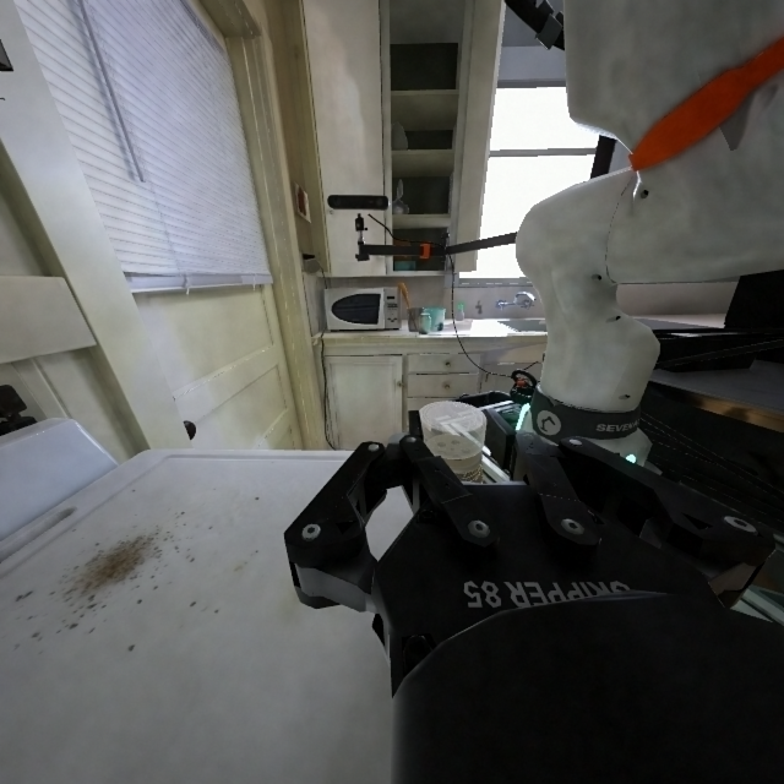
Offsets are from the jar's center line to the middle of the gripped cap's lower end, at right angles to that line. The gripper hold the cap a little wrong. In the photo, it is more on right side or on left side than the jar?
Left side
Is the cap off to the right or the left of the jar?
It's off to the left.
